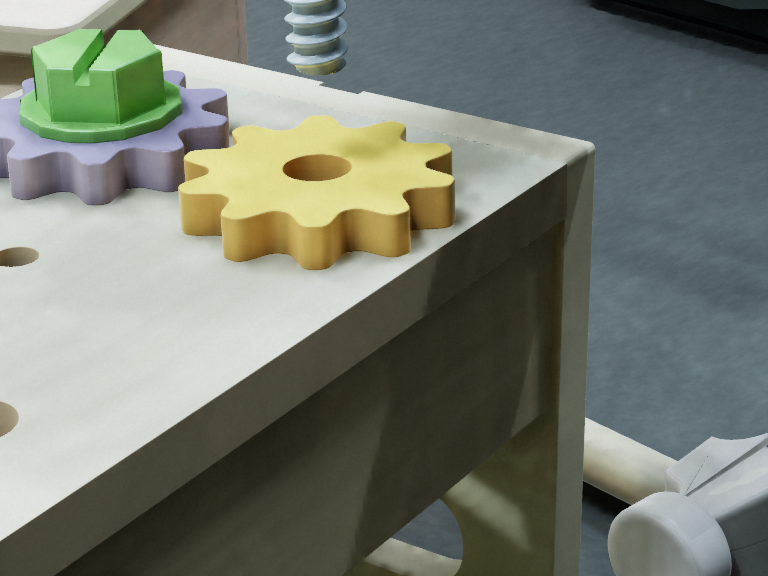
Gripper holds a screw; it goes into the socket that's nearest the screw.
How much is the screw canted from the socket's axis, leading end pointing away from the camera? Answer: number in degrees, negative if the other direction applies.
1
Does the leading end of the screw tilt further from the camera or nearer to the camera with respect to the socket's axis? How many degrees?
further, 1 degree
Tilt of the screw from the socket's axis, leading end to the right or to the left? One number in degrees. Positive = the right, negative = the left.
0
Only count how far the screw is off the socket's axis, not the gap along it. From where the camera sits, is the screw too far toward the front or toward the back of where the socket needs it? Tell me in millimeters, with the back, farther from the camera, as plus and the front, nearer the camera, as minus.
+1 mm
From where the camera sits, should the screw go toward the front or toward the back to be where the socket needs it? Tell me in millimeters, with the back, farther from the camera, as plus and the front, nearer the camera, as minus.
-1 mm
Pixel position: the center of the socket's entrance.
(317, 167)
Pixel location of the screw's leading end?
(317, 66)
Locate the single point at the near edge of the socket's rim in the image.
(317, 180)
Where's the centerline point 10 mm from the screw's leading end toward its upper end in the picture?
(315, 16)
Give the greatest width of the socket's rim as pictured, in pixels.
69 px
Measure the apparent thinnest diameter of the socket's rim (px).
27 px
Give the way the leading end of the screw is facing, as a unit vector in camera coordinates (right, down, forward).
[0.03, 0.89, 0.45]
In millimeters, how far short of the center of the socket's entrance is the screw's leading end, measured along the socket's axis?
20 mm
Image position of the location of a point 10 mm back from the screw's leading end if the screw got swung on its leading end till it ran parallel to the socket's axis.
(315, 16)
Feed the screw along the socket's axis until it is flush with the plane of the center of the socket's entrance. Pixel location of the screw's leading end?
(322, 163)
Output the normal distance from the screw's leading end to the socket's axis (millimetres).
2 mm
